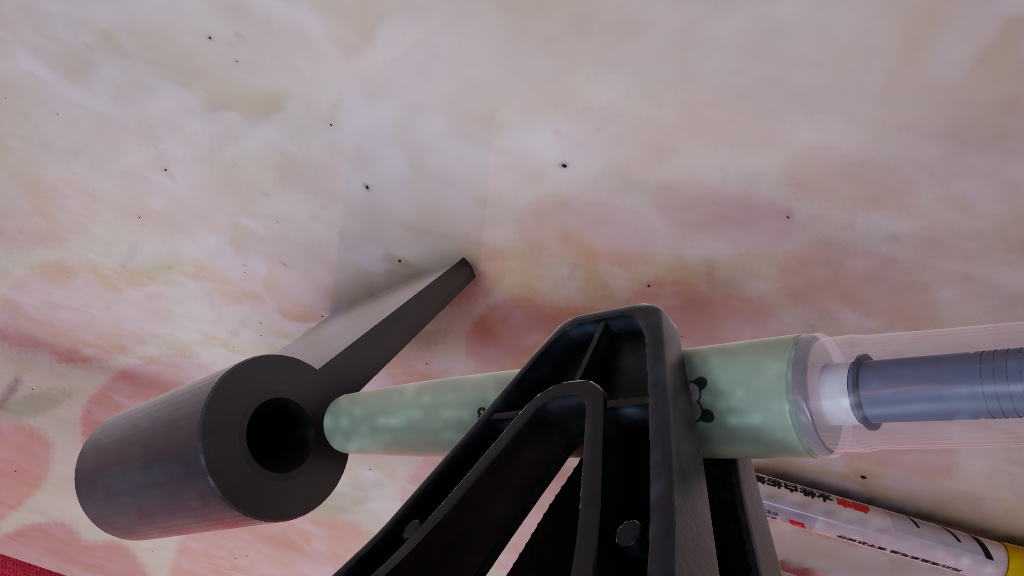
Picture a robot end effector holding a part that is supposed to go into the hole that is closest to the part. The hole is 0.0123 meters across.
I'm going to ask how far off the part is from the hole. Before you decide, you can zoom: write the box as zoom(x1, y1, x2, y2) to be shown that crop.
zoom(190, 246, 520, 576)
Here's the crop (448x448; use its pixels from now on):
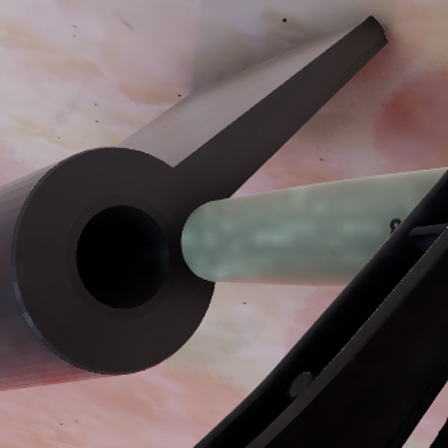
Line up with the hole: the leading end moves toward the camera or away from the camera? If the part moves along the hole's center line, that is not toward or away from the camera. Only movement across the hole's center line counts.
Toward
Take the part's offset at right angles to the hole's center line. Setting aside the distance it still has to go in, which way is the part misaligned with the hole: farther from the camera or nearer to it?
Farther
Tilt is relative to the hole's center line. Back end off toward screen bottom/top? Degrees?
Toward screen bottom, 6.3°
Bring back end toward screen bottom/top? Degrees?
Toward screen top, 6.3°
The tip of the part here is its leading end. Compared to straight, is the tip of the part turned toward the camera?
No
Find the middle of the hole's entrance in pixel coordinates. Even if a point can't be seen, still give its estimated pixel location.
(124, 256)
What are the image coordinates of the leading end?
(209, 241)
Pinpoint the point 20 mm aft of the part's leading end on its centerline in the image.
(311, 235)
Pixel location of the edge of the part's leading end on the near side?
(176, 250)
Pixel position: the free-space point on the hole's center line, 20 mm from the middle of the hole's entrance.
(223, 229)
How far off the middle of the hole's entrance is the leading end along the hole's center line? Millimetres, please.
4.0 mm
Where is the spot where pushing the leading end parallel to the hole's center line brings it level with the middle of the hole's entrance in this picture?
(191, 246)
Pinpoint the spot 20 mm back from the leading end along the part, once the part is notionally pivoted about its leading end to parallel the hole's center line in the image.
(313, 213)
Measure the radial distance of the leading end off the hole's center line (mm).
9.5
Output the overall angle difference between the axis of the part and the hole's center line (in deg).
6.9
